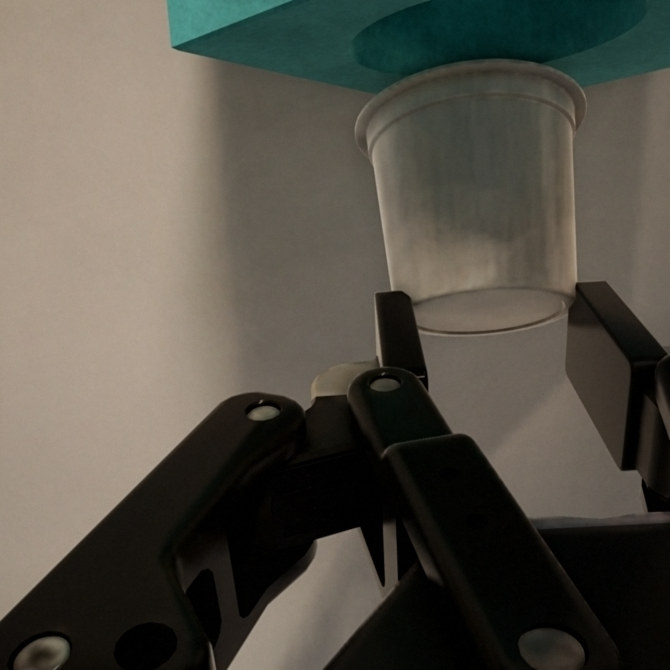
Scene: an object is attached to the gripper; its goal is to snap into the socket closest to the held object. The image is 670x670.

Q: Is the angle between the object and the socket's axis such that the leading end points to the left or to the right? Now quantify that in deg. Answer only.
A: Left, 1°

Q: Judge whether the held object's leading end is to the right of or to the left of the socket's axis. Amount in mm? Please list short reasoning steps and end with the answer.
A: Leading end at [468, 124], socket at [493, 36]
Gap along the axis ≈ 10.6 mm
Pushed straight in, it lands at [464, 76]
Its miss has a component of 31.2 px to the left
Scale that way ≈ 5.02 px/mm
Offset = 31.2 / 5.02 = 6.2 mm
Answer: Left, 6.2 mm

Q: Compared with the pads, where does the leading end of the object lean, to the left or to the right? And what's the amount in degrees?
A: Right, 1°

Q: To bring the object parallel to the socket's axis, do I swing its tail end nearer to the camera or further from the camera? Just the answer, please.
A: Further

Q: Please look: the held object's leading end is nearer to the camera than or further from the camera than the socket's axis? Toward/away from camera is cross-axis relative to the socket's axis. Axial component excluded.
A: Further

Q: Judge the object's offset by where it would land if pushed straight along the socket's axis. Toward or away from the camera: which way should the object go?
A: Toward the camera
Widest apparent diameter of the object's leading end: 233 px
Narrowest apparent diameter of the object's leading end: 113 px
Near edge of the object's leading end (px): [460, 61]
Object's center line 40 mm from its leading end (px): [483, 296]
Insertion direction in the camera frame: [-0.08, -0.99, -0.06]
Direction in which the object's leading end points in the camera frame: [-0.04, -0.97, 0.25]
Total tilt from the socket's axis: 18°
